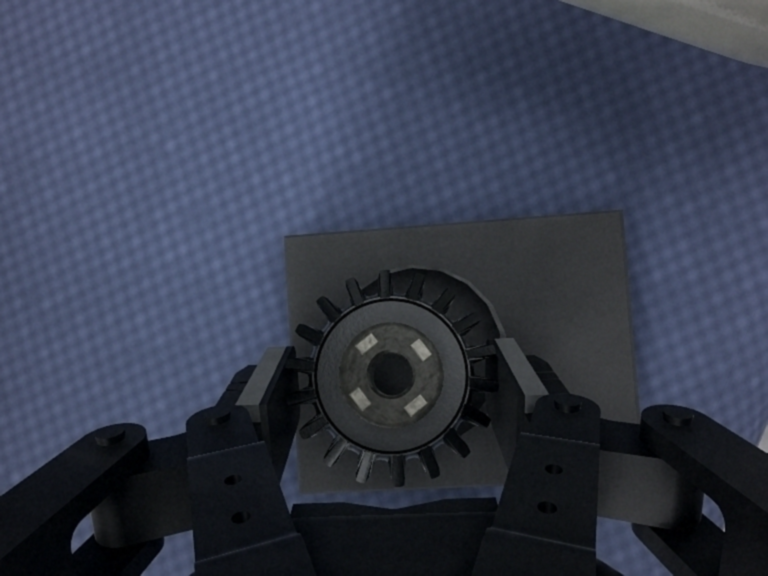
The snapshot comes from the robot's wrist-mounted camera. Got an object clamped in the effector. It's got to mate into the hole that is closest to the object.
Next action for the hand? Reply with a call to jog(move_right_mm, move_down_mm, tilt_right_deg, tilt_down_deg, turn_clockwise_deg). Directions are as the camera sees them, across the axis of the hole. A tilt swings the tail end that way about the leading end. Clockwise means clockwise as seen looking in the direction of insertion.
jog(6.6, -5.1, -3, 9, 0)
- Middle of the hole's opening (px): [416, 355]
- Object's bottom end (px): [391, 376]
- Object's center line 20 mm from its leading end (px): [391, 374]
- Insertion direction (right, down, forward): [0.08, 0.03, 1.00]
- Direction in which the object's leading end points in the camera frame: [0.02, 0.18, 0.98]

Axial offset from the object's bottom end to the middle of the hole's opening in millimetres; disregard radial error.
Unclear from nearly end-on: about 0 to 13 mm. A side view would settle it.
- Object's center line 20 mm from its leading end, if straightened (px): [386, 387]
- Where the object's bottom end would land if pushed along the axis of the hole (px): [393, 372]
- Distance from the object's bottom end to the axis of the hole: 8.3 mm
